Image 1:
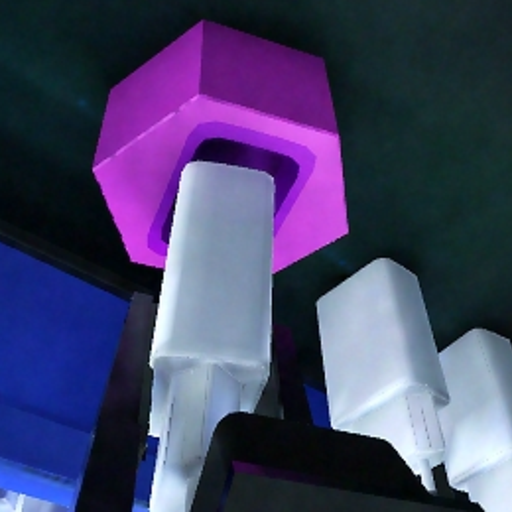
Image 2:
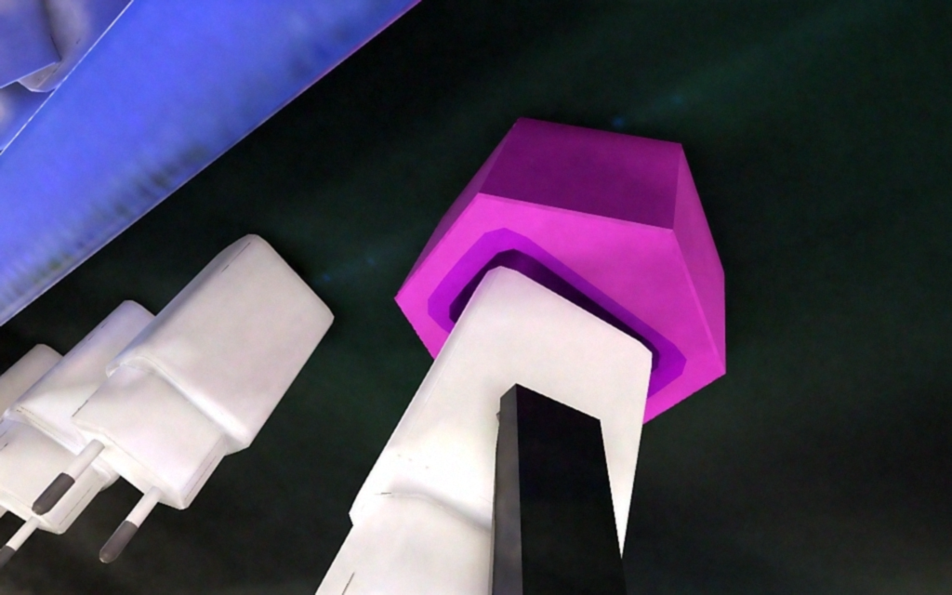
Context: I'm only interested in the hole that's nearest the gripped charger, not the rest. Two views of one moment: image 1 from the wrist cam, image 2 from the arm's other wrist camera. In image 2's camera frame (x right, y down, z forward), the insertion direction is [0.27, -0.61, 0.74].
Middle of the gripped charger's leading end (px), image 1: (220,213)
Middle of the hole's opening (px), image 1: (227,204)
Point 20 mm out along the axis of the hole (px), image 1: (227,259)
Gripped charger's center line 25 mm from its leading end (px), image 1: (212,289)
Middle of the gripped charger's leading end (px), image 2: (551,340)
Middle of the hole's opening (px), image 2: (551,335)
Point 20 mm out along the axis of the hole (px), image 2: (532,402)
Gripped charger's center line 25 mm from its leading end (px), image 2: (522,421)
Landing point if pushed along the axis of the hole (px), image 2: (555,330)
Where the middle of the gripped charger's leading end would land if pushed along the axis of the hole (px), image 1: (220,203)
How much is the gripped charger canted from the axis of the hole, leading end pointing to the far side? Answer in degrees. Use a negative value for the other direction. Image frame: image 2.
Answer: 4
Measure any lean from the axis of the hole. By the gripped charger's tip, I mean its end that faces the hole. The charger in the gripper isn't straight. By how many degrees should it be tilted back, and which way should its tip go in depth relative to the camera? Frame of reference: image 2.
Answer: 4°, tip toward the camera
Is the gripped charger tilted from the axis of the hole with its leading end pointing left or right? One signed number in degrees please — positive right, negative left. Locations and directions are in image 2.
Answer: 3
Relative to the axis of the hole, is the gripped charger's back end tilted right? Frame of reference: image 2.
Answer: No
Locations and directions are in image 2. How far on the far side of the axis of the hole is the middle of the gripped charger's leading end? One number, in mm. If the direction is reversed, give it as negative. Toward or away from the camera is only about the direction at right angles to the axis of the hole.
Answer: -2.0
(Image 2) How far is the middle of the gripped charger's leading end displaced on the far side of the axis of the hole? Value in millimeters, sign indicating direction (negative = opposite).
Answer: -2.0
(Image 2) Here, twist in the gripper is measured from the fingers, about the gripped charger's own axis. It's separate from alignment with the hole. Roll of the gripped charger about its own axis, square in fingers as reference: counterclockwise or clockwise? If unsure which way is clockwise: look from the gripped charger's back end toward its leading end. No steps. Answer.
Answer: Counterclockwise
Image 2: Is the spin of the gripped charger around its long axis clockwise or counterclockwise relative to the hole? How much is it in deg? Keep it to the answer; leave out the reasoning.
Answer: 10° counterclockwise
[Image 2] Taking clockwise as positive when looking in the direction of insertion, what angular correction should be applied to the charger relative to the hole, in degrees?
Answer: 10°
